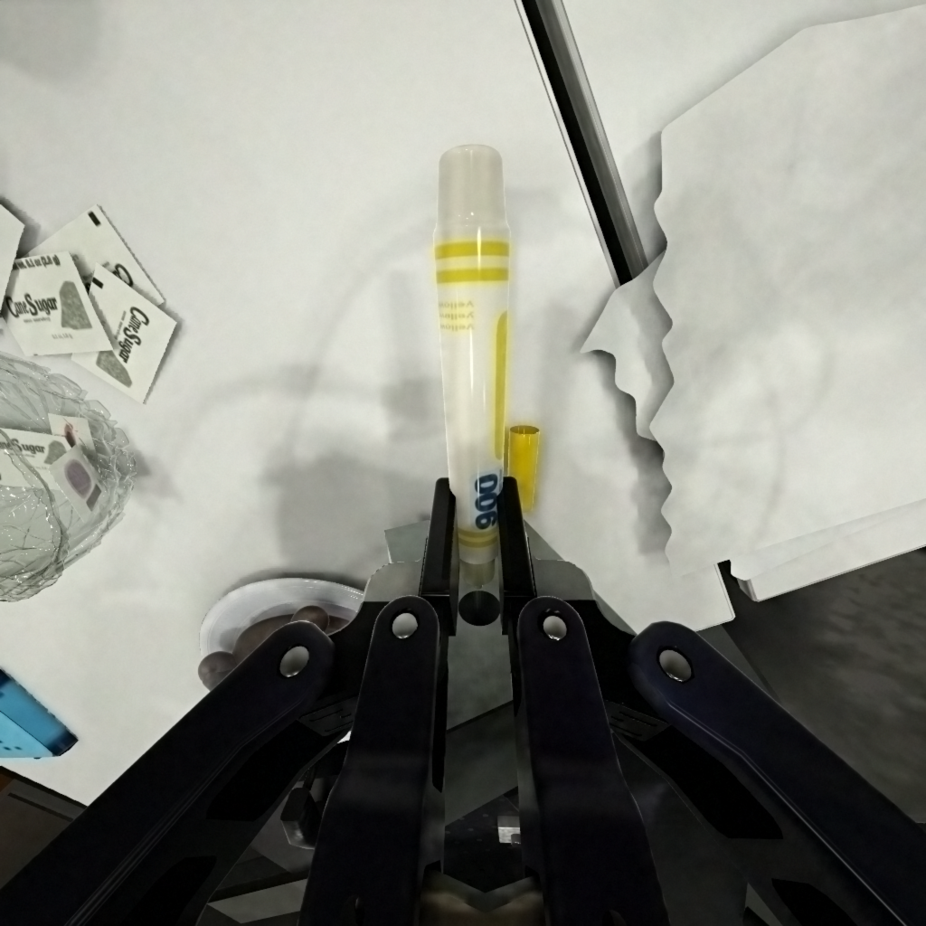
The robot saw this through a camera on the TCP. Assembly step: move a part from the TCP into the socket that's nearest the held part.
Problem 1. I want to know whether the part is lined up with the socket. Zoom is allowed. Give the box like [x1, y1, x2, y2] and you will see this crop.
[380, 420, 670, 710]
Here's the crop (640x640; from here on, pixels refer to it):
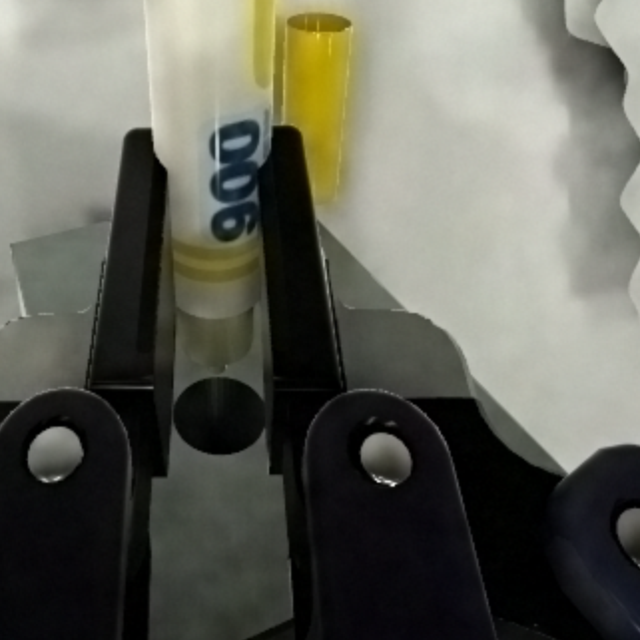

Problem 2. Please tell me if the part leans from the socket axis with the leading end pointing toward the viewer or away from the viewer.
away

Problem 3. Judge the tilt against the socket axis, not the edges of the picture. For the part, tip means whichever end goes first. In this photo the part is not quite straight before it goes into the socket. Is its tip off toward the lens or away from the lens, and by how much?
Away from the lens, 5°

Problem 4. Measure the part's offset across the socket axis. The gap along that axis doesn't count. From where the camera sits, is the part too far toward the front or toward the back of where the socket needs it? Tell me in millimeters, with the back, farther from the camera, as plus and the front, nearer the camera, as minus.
-2.2 mm

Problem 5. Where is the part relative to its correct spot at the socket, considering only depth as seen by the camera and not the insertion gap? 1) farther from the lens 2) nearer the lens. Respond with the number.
2

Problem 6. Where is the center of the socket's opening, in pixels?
(219, 413)

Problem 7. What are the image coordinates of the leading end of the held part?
(216, 370)

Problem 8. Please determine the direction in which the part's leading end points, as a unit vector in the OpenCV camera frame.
[0.04, 0.88, 0.48]

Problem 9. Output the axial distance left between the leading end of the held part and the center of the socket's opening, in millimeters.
12.1 mm

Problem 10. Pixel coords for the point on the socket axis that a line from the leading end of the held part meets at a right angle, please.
(218, 359)

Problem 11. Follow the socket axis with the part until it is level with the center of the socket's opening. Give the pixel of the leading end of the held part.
(217, 424)
